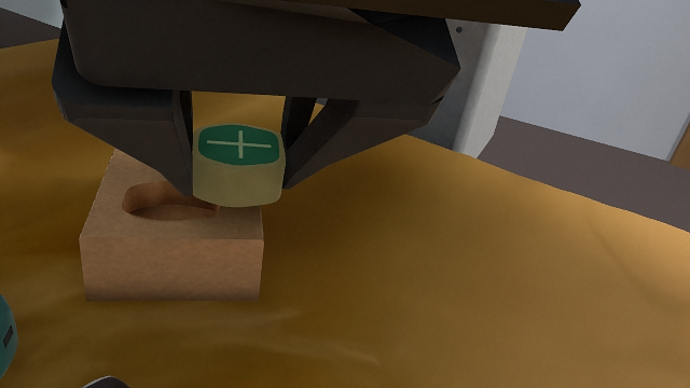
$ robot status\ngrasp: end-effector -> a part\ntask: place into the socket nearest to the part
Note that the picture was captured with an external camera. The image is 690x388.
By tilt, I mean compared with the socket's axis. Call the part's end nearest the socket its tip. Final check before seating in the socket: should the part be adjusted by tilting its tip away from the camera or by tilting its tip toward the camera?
It should be adjusted by tilting its tip 12° toward the camera.
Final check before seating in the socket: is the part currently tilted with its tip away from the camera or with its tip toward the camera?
It is tilted with its tip 12° away from the camera.
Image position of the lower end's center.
[236, 182]
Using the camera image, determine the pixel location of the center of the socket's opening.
[172, 200]
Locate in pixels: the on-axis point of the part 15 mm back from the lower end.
[239, 147]
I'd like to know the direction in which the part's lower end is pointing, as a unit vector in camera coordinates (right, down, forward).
[-0.20, 0.73, 0.65]
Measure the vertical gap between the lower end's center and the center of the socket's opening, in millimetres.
7.5 mm
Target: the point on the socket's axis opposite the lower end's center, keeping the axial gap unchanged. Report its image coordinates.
[172, 180]
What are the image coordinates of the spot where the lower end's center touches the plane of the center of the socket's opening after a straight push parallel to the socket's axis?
[234, 200]
